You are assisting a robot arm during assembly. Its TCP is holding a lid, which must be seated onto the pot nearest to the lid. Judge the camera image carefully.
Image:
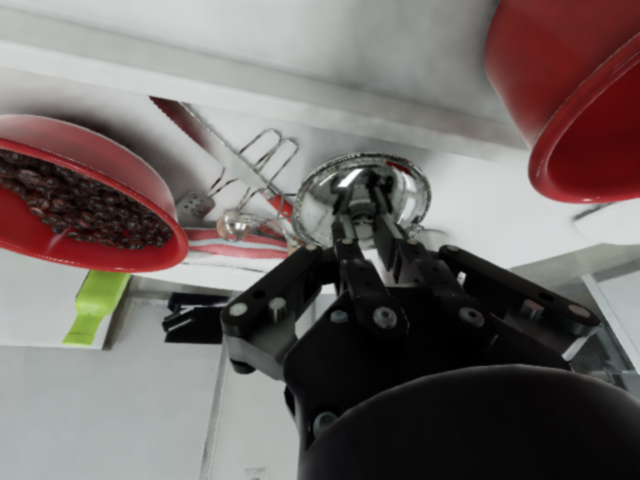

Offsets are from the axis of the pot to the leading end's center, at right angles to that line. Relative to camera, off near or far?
Near

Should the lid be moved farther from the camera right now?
Yes

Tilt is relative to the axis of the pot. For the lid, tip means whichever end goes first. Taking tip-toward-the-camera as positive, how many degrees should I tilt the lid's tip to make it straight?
7.2 degrees

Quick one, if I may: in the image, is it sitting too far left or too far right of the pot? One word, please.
right
